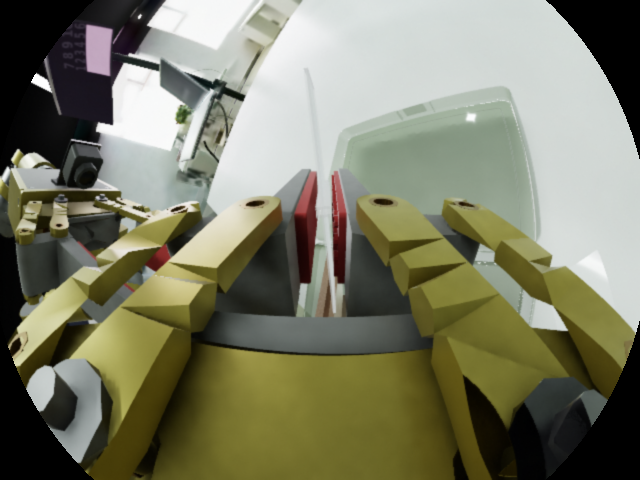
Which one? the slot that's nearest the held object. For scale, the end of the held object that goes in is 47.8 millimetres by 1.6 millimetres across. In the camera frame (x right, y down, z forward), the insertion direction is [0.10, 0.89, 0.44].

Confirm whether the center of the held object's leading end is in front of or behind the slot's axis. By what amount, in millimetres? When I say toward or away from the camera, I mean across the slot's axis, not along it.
behind, 1.7 mm
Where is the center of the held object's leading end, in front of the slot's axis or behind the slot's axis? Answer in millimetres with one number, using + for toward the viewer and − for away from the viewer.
-1.7
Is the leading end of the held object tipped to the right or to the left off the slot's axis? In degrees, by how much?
right, 1 degree
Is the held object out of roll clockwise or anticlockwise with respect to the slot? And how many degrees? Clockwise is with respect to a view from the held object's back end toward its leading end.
anticlockwise, 5 degrees
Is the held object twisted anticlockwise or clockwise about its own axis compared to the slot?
anticlockwise
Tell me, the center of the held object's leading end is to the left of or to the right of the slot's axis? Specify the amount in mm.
right, 2.8 mm
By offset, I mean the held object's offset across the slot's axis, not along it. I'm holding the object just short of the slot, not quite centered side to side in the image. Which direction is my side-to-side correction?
Leftward.
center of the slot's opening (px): (329, 289)
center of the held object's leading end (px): (333, 285)
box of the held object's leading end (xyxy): [331, 263, 336, 314]
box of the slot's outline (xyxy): [322, 266, 334, 319]
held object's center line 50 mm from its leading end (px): (325, 205)
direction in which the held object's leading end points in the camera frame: [0.11, 0.88, 0.46]
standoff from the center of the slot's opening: 1.4 mm
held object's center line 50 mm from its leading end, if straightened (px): (326, 205)
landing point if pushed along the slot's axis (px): (333, 287)
